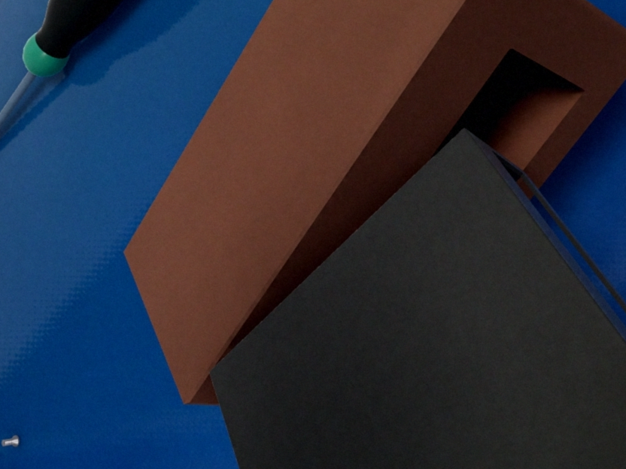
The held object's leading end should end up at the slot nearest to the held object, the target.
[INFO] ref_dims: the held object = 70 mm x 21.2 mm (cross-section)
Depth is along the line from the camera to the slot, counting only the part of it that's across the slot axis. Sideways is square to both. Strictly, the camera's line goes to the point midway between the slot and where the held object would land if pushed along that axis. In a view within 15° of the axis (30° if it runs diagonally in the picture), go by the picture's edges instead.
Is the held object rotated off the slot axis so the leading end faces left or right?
right

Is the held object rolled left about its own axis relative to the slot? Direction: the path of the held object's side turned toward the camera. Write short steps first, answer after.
Across its leading end, its midline runs from (246, 381) to (495, 149)
Matched to the slot, that would run from (266, 384) to (477, 139)
So it's rolled about 9° right
Answer: no

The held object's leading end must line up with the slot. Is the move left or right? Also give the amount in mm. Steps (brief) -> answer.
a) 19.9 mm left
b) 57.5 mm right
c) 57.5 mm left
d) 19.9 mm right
Leading end at (362, 272), slot at (441, 214)
Gap along the axis ≈ 10.1 mm
Pushed straight in, it lands at (340, 239)
Its miss has a component of 95.1 px left
Scale that way ≈ 4.79 px/mm
Offset = 95.1 / 4.79 = 19.9 mm
Answer: d

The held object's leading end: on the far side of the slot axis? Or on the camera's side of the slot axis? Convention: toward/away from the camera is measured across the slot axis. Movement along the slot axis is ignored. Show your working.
Leading end at (362, 272), slot at (441, 214)
Gap along the axis ≈ 10.1 mm
Pushed straight in, it lands at (340, 239)
Its miss has a component of 41.2 px towards the camera
Scale that way ≈ 2.98 px/mm
Offset = 41.2 / 2.98 = 13.8 mm
Answer: camera's side
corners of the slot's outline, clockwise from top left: (510, 47), (585, 90), (387, 345), (303, 334)
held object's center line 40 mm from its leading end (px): (454, 450)
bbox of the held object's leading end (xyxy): [207, 125, 523, 389]
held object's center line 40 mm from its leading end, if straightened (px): (474, 436)
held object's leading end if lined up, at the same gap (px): (466, 244)
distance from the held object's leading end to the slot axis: 24.2 mm
